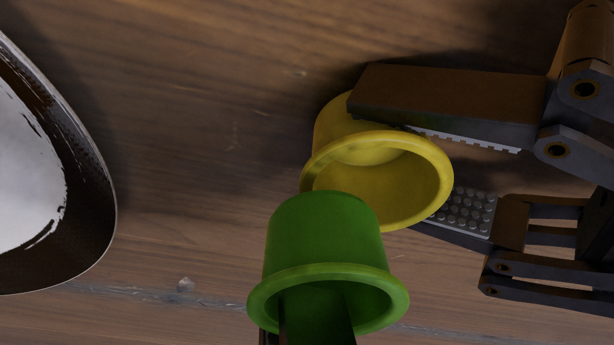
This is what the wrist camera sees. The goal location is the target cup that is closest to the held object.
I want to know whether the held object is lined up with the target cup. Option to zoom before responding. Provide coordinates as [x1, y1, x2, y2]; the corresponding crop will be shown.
[150, 15, 480, 345]
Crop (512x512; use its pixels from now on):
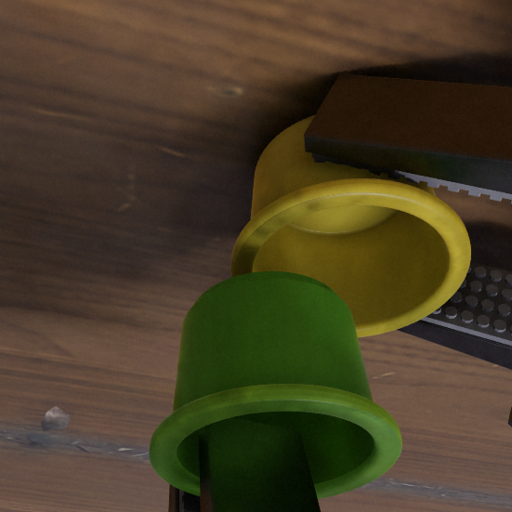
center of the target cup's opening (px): (349, 275)
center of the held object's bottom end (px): (266, 318)
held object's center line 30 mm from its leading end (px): (274, 440)
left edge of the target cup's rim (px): (251, 282)
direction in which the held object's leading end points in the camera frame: [-0.03, -0.75, 0.66]
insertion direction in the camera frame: [0.00, -0.75, 0.66]
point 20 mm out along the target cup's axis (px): (358, 349)
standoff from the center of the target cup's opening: 6.2 mm
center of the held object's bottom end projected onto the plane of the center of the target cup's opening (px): (266, 297)
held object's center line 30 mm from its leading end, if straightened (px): (269, 440)
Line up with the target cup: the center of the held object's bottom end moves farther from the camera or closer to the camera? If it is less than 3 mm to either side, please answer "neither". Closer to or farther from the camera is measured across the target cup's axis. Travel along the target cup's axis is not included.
closer
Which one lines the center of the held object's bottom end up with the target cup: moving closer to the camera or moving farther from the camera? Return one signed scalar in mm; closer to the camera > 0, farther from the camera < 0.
6.4
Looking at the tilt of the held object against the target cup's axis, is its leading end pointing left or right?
left
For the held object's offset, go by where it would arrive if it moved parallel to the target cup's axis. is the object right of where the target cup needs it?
no
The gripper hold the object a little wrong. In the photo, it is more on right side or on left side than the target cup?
Left side
